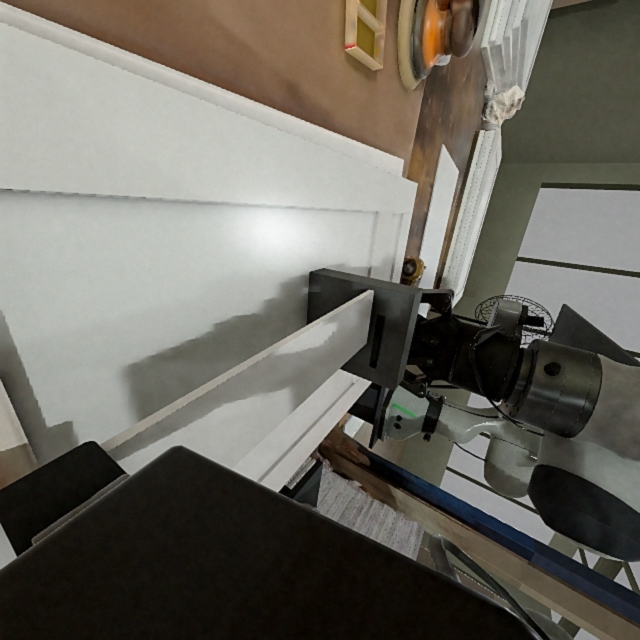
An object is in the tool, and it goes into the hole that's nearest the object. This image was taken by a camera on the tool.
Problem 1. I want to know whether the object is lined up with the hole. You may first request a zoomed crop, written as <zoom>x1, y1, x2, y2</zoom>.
<zoom>170, 200, 410, 440</zoom>
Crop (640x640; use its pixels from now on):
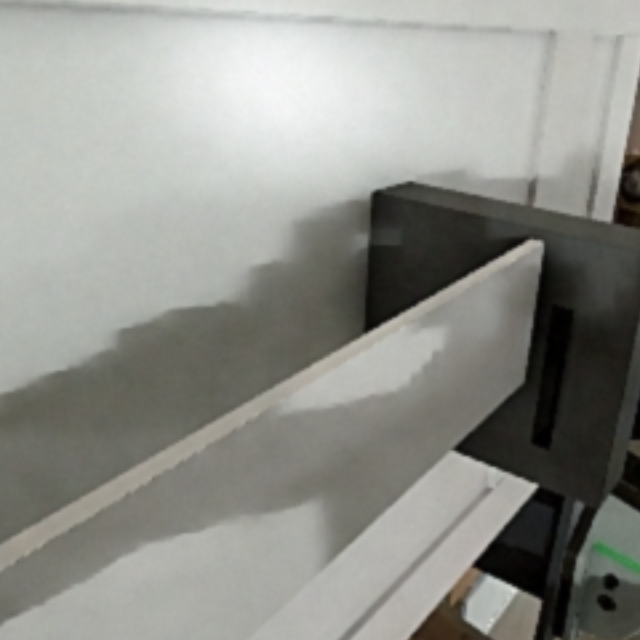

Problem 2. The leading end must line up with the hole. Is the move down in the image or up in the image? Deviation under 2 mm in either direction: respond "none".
down

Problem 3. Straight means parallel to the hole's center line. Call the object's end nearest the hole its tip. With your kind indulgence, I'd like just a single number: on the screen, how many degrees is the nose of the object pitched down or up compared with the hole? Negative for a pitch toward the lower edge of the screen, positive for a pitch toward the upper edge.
+2°

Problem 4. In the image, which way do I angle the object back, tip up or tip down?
Tip down

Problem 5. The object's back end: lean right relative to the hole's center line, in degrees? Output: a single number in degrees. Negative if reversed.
0

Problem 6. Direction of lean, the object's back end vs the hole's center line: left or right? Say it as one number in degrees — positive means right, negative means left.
0

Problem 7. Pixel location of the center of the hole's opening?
(551, 379)

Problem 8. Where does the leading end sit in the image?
(527, 313)

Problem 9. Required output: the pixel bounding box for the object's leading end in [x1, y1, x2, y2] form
[512, 239, 544, 382]

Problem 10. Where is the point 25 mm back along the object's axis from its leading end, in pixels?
(496, 336)

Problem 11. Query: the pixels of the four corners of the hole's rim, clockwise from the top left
(552, 304), (574, 310), (549, 450), (530, 443)

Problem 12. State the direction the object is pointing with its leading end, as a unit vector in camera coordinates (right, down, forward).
[0.54, -0.32, 0.78]

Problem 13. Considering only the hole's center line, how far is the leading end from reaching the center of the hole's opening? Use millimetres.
3.3 mm

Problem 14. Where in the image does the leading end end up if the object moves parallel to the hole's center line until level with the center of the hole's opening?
(531, 310)

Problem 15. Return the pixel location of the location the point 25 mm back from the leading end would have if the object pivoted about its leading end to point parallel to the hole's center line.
(496, 334)
